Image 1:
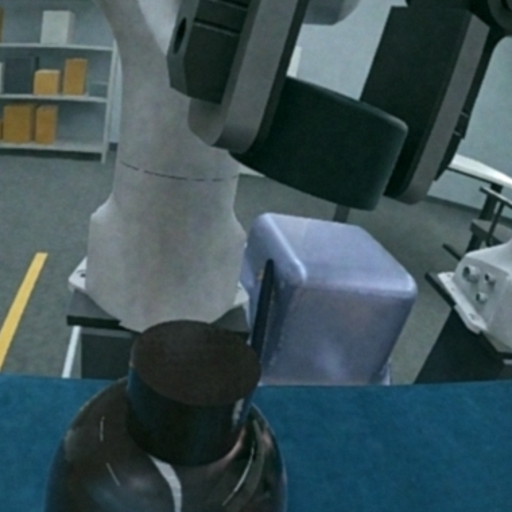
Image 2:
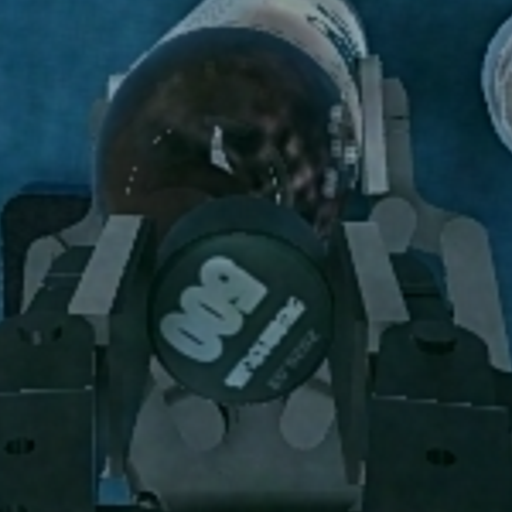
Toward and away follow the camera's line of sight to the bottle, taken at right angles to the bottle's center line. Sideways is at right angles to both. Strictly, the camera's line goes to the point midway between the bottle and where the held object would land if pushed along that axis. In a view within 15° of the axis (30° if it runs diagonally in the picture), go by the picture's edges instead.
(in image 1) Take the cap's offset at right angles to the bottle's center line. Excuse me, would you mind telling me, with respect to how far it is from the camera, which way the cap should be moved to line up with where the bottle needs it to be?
Nearer the camera
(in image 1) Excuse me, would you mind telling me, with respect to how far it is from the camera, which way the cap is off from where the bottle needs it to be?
Too far from the camera
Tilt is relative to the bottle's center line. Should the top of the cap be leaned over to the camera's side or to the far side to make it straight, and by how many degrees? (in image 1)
To the camera's side, 3 degrees.
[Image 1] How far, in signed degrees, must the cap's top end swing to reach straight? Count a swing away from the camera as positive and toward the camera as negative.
-3°
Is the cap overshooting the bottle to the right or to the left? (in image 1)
right
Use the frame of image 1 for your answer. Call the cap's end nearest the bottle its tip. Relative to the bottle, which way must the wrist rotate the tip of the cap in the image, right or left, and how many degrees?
Right, 6 degrees
